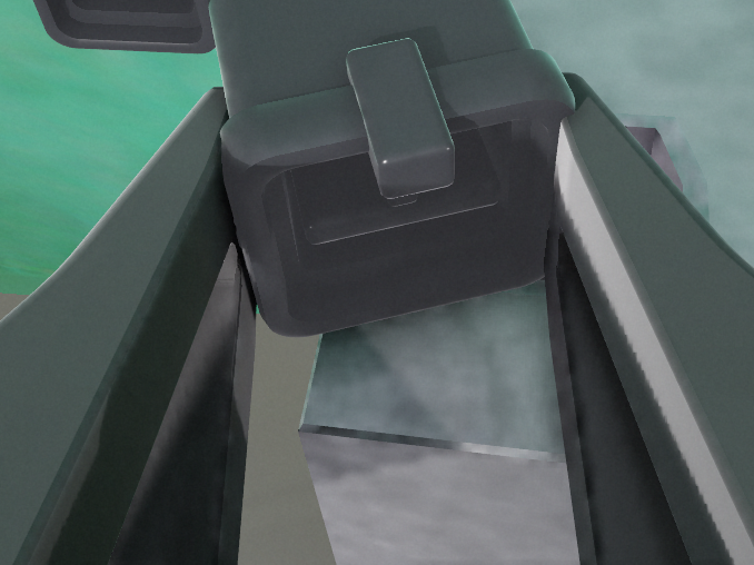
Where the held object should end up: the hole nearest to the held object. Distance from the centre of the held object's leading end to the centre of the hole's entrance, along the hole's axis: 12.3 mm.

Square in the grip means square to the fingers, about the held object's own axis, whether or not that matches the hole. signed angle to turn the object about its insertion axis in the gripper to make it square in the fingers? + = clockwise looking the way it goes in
+13°

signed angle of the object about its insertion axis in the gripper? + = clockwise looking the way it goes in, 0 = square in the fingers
-13°

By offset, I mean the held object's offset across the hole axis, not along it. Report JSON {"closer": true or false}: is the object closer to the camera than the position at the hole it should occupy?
{"closer": true}

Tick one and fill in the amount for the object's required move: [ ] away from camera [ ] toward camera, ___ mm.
Away from camera, 14 mm

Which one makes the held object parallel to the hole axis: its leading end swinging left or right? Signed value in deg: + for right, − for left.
1

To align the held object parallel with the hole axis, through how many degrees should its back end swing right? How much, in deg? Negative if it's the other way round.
-1

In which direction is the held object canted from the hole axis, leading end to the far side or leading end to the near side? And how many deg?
1 degree to the far side

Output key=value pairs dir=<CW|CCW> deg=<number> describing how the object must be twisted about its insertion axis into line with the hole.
dir=CW deg=22

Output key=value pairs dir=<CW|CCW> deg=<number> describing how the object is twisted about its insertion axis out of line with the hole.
dir=CCW deg=22

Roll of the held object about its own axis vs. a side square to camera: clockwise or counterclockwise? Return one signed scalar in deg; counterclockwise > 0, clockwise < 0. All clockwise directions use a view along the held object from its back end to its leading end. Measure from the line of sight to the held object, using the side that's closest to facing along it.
9
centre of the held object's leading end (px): [390, 226]
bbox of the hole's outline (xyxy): [398, 115, 684, 288]
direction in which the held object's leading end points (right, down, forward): [0.07, 0.65, 0.75]
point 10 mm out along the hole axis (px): [545, 141]
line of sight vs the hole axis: 39 degrees
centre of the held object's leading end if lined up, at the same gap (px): [546, 127]
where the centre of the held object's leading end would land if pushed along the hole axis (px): [398, 291]
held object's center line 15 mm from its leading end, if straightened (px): [379, 132]
